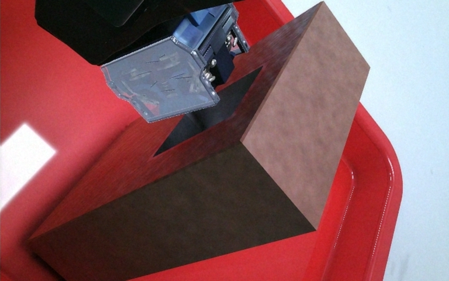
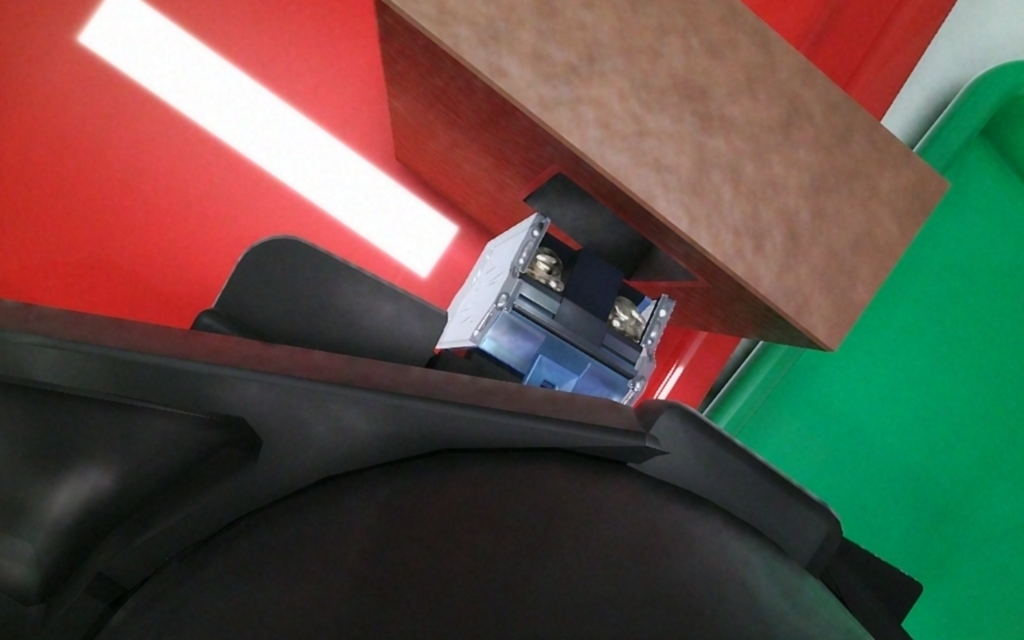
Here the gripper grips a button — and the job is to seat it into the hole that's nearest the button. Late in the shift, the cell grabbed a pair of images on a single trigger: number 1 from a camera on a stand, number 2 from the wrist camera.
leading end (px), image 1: (199, 86)
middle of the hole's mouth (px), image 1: (207, 112)
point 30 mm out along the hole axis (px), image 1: (145, 41)
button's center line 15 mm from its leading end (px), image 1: (172, 49)
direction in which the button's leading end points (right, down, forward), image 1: [0.53, 0.70, 0.47]
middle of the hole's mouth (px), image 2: (599, 235)
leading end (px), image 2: (574, 269)
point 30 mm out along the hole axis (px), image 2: (507, 364)
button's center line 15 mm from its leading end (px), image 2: (537, 340)
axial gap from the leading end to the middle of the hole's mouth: 8.6 mm
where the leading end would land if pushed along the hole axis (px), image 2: (601, 231)
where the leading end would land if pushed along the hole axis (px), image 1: (216, 106)

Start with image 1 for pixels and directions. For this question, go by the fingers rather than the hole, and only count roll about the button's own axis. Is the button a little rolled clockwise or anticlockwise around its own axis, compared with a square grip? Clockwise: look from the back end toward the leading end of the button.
clockwise

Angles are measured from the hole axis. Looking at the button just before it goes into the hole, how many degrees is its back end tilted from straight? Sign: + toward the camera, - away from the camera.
+11°

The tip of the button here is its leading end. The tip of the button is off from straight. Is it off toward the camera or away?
away

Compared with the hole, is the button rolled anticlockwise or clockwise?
clockwise

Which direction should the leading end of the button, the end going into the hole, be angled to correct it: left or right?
right

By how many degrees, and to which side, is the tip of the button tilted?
3° to the left

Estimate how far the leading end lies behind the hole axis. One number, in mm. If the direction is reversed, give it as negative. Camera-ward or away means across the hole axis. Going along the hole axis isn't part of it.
-2.0

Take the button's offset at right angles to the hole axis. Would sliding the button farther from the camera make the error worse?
No

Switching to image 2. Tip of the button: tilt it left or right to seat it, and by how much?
Right by 8°

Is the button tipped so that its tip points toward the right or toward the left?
Its tip points toward the left.
